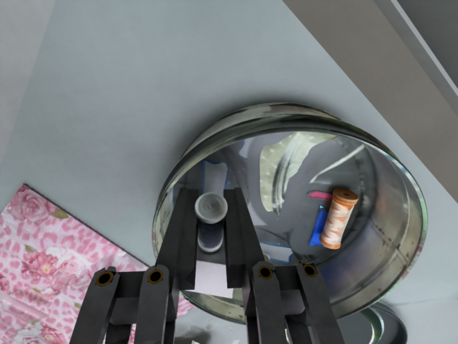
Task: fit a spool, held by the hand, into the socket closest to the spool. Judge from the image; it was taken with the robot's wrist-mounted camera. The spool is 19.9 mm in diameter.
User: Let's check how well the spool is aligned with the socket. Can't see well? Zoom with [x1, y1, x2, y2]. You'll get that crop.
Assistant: [170, 110, 310, 250]
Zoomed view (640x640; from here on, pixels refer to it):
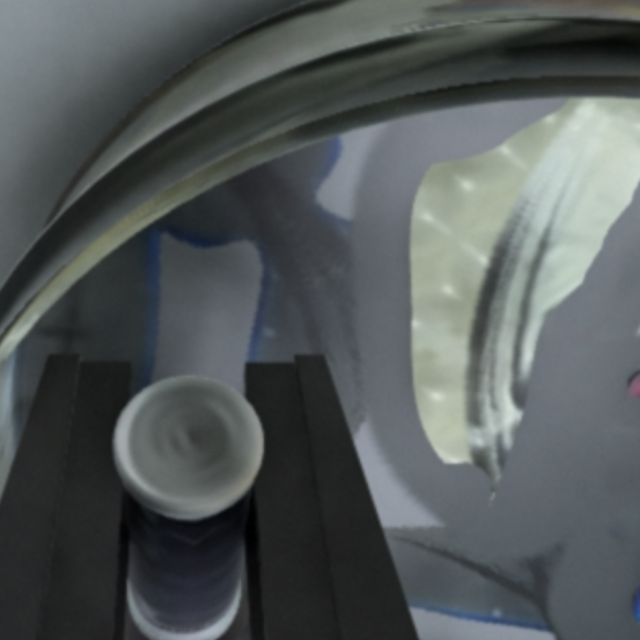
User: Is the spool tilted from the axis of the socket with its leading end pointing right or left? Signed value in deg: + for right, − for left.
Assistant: 0
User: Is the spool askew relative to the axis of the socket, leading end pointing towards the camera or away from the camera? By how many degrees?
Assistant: Away, 26 degrees
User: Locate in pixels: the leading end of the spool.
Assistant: (184, 593)
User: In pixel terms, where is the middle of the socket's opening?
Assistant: (184, 609)
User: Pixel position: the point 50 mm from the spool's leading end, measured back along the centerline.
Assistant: (188, 466)
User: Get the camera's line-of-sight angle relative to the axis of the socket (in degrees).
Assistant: 44 degrees
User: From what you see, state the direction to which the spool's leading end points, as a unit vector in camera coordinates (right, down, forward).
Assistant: [-0.08, 0.60, 0.79]
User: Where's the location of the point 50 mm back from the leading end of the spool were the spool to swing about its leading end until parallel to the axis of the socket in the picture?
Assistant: (186, 351)
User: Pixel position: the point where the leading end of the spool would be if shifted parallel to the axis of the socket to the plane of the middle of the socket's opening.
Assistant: (184, 609)
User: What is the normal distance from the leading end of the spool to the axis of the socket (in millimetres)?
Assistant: 0.1 mm
